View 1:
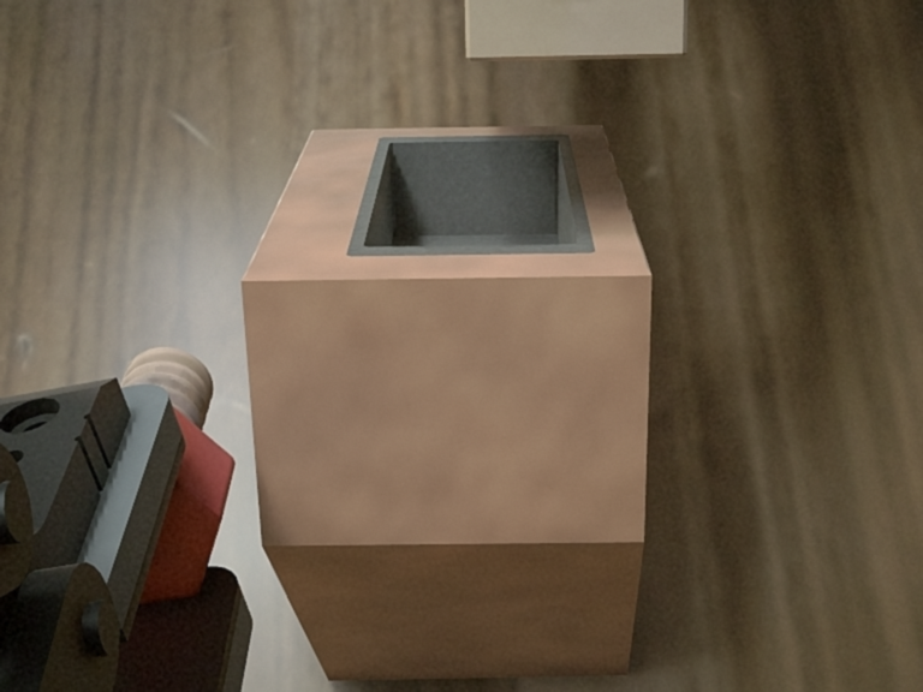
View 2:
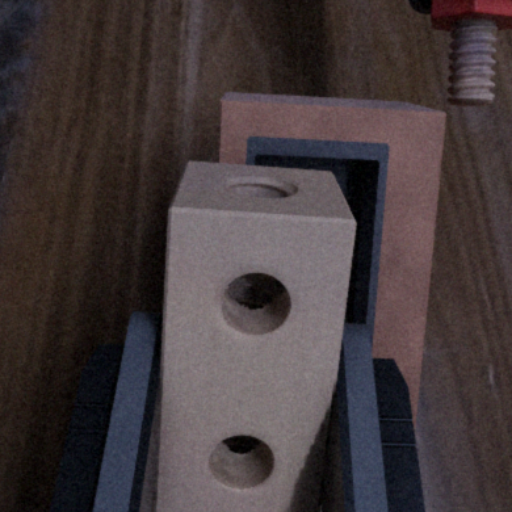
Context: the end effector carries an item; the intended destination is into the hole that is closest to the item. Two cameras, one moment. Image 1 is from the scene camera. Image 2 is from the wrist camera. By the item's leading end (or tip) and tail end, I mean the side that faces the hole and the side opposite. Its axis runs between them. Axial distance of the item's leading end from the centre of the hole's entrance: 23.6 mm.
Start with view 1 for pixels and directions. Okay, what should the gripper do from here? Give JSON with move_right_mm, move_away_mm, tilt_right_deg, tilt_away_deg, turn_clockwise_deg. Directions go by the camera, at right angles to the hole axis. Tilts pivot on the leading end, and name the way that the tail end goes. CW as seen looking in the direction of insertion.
{"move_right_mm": -15.5, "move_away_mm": 2.1, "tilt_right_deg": 0, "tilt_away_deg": -5, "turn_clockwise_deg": -2}
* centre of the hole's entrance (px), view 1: [472, 187]
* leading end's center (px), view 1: [569, 42]
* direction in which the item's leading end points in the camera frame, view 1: [0.02, 0.96, 0.28]
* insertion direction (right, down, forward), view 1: [0.02, 0.93, 0.37]
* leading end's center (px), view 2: [248, 303]
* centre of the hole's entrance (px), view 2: [309, 279]
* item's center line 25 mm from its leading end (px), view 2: [248, 371]
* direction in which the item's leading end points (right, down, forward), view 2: [-0.04, -0.25, 0.97]
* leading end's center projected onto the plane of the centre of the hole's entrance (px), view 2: [248, 267]
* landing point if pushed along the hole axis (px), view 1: [568, 189]
